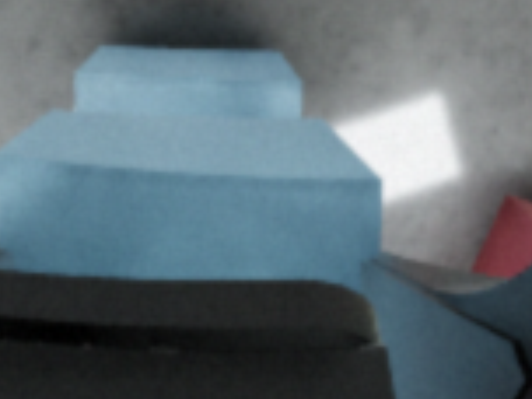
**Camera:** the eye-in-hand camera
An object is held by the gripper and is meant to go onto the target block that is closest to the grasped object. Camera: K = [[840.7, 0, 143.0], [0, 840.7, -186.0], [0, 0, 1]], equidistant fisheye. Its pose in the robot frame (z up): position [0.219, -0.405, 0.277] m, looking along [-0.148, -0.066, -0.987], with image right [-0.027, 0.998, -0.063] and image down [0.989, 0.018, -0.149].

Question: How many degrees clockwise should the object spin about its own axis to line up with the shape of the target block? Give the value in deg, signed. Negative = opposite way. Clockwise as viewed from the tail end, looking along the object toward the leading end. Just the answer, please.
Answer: 0

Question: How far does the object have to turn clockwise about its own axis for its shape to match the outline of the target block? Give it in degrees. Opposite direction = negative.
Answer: 0

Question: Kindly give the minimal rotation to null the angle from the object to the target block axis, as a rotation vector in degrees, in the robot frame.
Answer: [0, 4, 0]

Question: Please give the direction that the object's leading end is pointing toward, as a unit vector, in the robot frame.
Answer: [0.07, 0.00, -1.00]

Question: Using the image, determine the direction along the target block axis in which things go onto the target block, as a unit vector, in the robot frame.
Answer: [0.00, 0.00, -1.00]

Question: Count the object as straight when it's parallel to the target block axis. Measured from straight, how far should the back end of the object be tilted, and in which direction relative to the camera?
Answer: 4°, away from the camera

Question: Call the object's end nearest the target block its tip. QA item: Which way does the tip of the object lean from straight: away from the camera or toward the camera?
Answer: The tip leans 4° away from the camera.
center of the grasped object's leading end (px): (182, 241)
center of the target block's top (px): (185, 193)
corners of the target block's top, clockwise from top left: (74, 71), (303, 76), (290, 303), (70, 296)
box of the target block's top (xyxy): [70, 71, 303, 303]
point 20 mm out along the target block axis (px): (183, 217)
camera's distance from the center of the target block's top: 22.7 cm
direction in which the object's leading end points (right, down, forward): [0.06, 0.22, 0.97]
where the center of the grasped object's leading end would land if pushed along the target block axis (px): (185, 197)
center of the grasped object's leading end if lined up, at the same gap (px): (182, 237)
